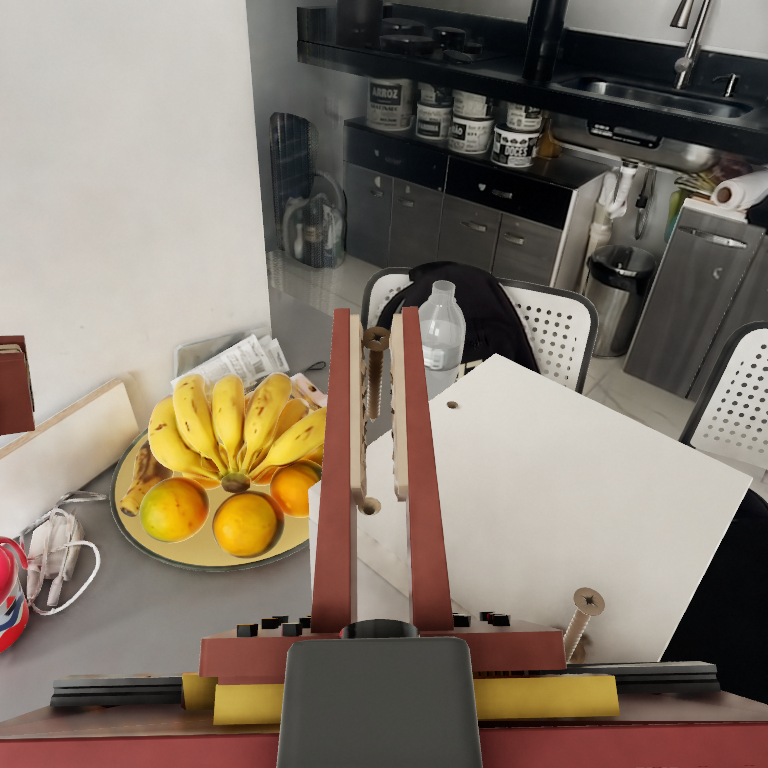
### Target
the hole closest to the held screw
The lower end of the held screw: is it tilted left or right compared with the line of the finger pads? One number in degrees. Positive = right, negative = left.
-4

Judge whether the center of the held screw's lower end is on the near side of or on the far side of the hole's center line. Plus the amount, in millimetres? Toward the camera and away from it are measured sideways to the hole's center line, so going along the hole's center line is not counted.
0 mm

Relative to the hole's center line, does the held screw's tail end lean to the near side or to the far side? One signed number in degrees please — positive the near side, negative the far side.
16

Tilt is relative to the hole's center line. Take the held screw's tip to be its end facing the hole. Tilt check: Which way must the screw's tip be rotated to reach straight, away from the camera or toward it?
The tip must be rotated 16° toward the camera.

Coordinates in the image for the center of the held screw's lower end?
(372, 423)

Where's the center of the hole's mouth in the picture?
(369, 506)

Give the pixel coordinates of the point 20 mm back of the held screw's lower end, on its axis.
(374, 380)

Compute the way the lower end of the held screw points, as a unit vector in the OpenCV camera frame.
[-0.05, 0.59, 0.80]

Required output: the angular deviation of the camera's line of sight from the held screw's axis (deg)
33

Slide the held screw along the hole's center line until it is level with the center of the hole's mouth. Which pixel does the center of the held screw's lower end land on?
(368, 505)

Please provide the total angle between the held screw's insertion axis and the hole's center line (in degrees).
16
